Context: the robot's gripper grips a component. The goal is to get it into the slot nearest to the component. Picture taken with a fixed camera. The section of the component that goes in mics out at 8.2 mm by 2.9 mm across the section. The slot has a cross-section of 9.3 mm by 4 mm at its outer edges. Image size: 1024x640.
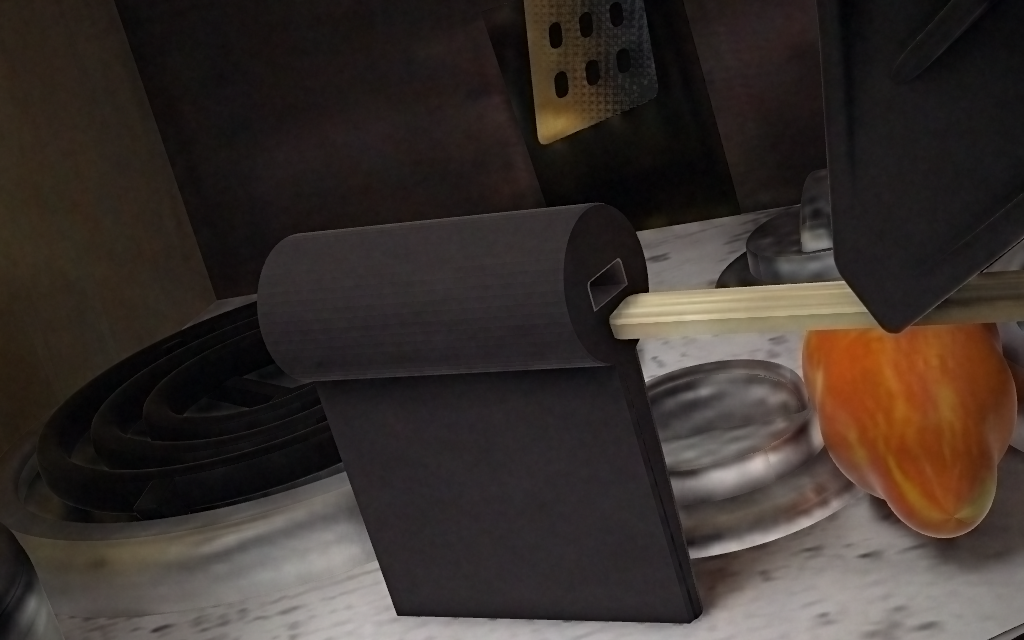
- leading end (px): (620, 316)
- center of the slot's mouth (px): (607, 283)
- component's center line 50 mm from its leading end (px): (950, 297)
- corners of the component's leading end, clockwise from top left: (629, 292), (636, 310), (611, 339), (605, 322)
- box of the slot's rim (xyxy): [588, 258, 626, 309]
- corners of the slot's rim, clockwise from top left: (588, 283), (619, 258), (626, 284), (595, 309)
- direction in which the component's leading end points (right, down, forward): [-0.81, 0.05, 0.58]
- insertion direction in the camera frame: [-0.82, 0.06, 0.57]
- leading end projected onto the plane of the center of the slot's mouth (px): (616, 316)
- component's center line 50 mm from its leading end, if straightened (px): (951, 293)
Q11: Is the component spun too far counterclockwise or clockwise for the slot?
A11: Counterclockwise
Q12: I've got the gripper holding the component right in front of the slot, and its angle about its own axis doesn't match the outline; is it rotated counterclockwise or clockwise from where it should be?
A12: It's rotated 8° counterclockwise from where it should be.
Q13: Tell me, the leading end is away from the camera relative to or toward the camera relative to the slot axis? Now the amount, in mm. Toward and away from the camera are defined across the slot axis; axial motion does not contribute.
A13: away, 2 mm
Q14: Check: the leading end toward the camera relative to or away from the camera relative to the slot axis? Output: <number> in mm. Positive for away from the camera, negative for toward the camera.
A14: 2
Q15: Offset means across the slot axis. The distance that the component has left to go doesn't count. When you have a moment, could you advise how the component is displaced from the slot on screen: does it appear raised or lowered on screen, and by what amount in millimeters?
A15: Lowered, 5 mm
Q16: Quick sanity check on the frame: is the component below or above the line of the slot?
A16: Below
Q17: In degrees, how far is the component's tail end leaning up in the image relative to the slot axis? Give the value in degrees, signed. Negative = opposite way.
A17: -1
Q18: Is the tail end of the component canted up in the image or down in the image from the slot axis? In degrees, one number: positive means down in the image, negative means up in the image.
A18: 1
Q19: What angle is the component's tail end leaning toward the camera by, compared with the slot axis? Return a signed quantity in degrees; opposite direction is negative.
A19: 1
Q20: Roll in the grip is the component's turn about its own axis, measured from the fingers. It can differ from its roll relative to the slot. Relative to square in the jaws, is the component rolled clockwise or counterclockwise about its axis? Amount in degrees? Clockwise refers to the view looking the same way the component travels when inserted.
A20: counterclockwise, 8 degrees
